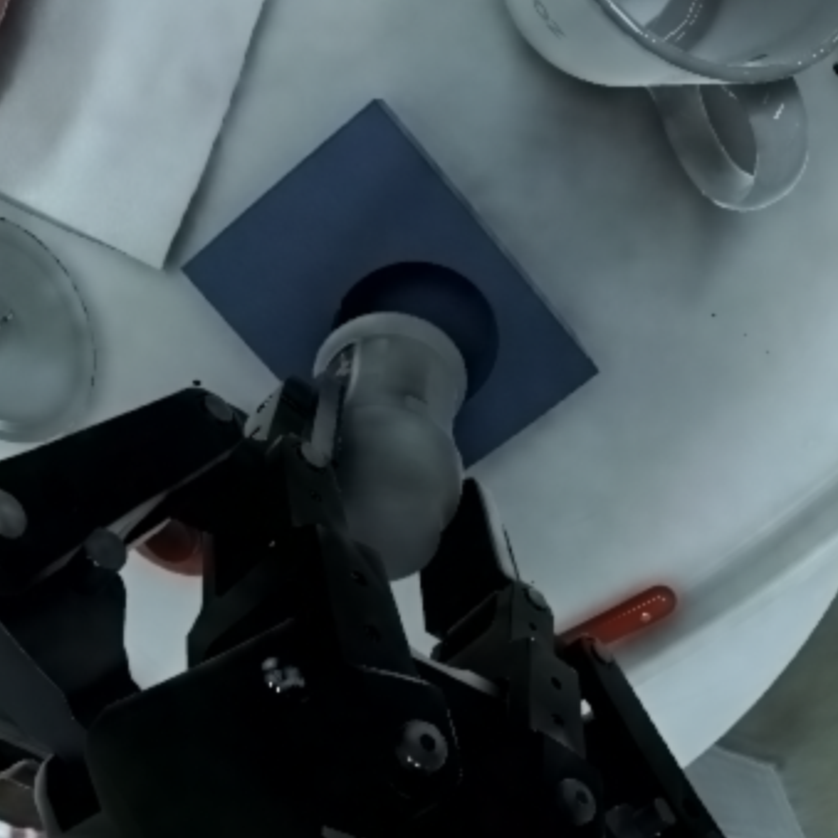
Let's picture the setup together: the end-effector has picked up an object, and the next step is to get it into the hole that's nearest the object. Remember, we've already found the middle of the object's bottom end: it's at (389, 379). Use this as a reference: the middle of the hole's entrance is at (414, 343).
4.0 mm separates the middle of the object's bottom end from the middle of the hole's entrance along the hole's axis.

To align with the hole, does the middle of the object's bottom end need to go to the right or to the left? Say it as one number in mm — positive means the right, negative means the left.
6.4
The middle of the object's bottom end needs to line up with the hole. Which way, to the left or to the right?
Right
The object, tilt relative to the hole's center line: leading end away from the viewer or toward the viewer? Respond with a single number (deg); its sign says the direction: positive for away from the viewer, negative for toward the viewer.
-6.4
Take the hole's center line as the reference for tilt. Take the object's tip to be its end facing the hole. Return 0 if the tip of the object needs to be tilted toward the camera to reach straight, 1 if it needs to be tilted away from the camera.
1
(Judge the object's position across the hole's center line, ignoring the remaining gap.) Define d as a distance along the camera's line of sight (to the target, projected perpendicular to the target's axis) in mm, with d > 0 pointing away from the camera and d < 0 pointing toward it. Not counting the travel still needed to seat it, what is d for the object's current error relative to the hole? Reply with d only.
10.6
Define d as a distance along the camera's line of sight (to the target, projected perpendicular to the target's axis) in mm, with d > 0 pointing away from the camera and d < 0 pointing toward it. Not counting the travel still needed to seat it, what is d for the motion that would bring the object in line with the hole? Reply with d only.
-10.6
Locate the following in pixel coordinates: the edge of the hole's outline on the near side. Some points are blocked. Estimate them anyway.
(421, 261)
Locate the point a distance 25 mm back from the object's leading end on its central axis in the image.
(384, 426)
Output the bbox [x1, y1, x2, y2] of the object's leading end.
[314, 310, 466, 441]
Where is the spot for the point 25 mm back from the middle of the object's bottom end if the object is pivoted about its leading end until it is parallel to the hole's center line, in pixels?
(385, 417)
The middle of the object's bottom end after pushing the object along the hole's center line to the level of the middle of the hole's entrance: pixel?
(390, 374)
